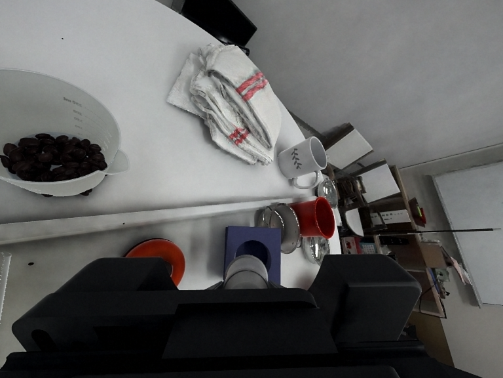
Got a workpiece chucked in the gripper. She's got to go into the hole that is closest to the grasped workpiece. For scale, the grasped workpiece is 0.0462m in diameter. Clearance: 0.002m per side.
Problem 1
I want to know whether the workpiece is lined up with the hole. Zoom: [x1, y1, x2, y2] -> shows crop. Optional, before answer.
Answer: [190, 220, 290, 320]
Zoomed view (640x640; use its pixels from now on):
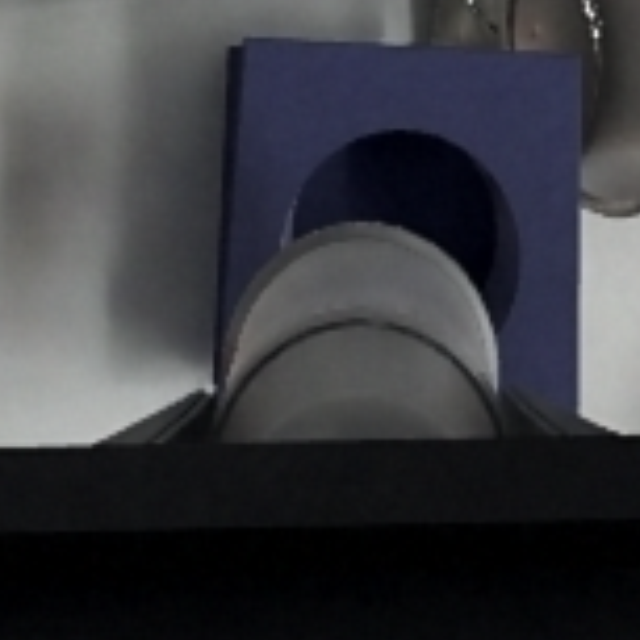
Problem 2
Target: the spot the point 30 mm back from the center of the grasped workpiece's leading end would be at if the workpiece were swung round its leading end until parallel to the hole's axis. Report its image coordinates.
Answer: (361, 423)
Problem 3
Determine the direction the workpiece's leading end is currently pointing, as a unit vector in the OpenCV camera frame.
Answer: [-0.03, 0.24, 0.97]
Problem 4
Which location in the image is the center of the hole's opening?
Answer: (401, 255)
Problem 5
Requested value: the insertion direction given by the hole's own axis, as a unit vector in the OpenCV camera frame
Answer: [-0.03, 0.25, 0.97]
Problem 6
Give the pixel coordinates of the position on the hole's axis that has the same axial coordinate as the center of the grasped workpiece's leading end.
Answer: (411, 294)
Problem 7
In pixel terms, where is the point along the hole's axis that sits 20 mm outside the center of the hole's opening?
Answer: (405, 272)
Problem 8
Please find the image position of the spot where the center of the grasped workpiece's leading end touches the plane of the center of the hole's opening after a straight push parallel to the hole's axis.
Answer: (359, 313)
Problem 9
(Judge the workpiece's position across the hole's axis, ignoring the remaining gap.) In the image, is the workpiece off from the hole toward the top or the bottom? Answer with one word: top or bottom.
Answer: bottom
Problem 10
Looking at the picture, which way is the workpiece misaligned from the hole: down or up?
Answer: Down
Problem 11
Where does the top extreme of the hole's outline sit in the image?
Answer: (400, 129)
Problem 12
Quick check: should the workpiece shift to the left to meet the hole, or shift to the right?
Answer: It should shift to the right.
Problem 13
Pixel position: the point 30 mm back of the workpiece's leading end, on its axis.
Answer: (359, 426)
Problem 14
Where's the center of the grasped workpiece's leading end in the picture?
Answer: (360, 366)
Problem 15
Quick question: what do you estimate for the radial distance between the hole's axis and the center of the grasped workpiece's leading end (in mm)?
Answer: 14 mm
